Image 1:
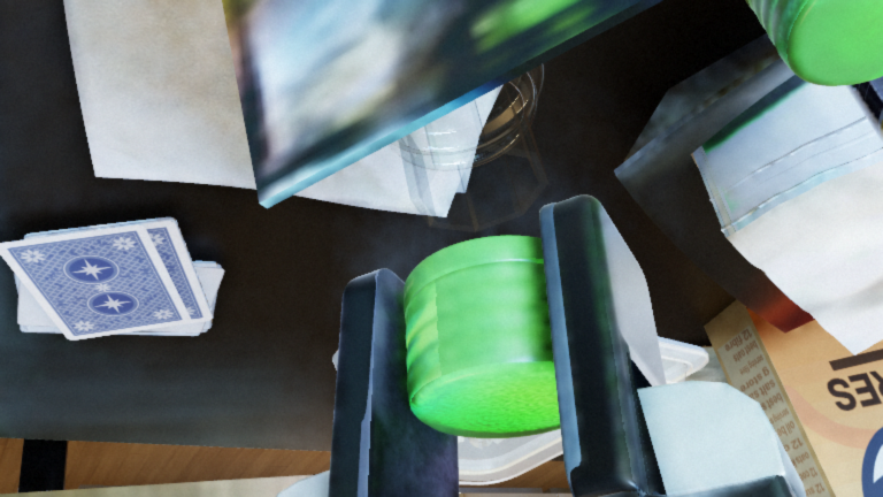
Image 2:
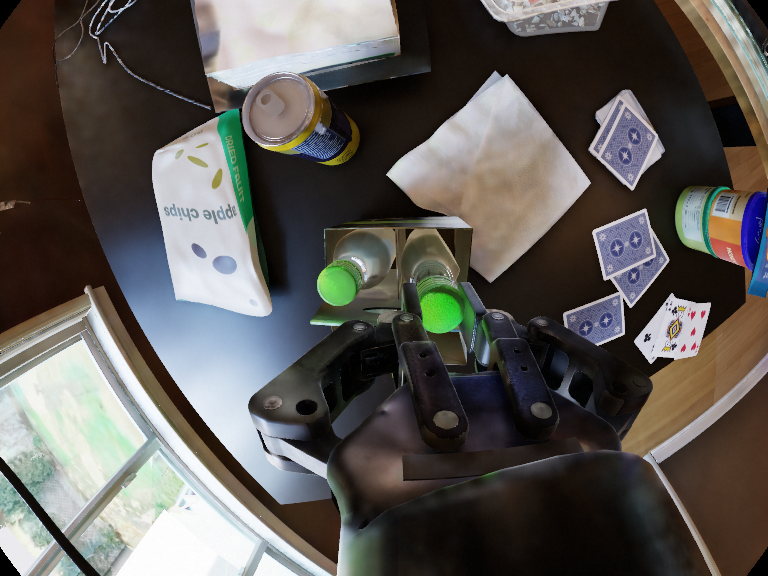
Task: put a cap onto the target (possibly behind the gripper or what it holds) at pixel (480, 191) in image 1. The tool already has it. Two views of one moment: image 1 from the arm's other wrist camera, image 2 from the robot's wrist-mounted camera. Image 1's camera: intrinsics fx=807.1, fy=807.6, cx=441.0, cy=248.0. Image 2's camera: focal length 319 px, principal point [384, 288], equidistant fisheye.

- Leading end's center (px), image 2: [435, 298]
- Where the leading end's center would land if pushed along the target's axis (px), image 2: [434, 290]
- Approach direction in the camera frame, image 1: [-0.18, -0.82, 0.55]
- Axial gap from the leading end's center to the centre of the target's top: 15.2 mm
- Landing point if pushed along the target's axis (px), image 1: [475, 198]
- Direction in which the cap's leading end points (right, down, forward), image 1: [-0.05, -0.84, 0.54]
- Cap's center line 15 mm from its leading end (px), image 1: [507, 388]
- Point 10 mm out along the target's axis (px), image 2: [432, 297]
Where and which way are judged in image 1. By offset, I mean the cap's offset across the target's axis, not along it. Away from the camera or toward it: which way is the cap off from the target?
away
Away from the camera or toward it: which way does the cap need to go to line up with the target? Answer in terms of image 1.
toward
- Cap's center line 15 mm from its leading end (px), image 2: [440, 309]
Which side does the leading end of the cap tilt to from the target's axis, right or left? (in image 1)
Right
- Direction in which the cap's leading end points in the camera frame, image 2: [-0.01, -0.32, 0.95]
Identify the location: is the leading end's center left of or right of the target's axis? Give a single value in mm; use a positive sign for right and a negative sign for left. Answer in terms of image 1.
-1.0
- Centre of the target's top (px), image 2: [432, 291]
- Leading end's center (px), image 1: [497, 285]
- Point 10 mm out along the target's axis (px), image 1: [495, 247]
